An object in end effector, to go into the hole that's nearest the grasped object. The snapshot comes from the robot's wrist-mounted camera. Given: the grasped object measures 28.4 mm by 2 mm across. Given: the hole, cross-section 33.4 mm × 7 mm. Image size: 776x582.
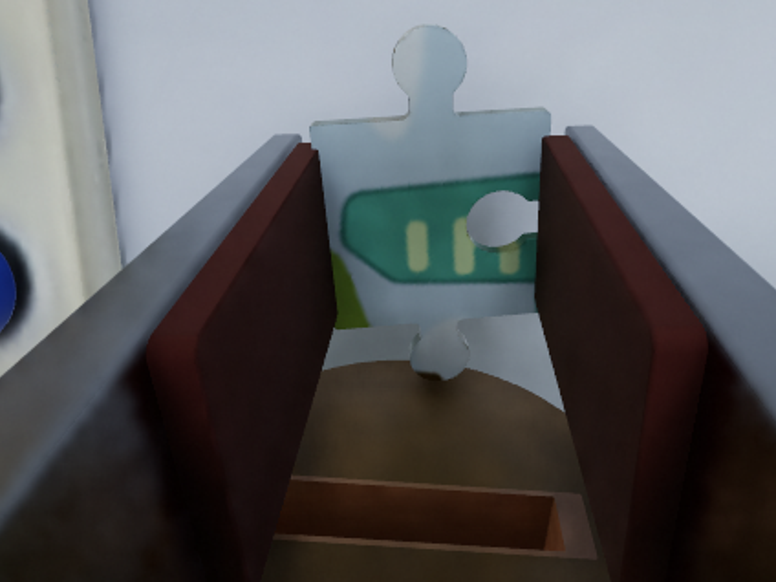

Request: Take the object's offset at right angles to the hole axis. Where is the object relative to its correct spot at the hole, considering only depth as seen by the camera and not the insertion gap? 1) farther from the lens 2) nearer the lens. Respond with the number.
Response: 1

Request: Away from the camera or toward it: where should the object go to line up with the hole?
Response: Toward it

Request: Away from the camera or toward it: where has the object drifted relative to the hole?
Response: Away from it

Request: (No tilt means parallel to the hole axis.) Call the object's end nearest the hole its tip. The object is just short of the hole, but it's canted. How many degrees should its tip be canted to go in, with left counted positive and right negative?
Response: +5°

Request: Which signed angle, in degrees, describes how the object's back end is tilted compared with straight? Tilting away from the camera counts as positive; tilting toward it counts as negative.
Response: -2°

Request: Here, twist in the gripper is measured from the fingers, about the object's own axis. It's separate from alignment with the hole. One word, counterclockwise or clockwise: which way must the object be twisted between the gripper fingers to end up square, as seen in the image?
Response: clockwise

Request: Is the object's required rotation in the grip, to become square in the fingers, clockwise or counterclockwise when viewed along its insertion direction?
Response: Clockwise

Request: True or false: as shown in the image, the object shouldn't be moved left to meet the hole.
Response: False

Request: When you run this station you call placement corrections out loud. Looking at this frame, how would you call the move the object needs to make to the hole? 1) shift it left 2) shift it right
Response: 1

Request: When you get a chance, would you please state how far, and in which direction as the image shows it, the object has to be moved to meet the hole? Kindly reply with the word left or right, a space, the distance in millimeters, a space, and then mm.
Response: left 3.0 mm

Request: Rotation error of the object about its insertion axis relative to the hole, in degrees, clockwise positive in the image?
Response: -7

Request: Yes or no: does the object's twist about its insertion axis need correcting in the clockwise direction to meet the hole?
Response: Yes
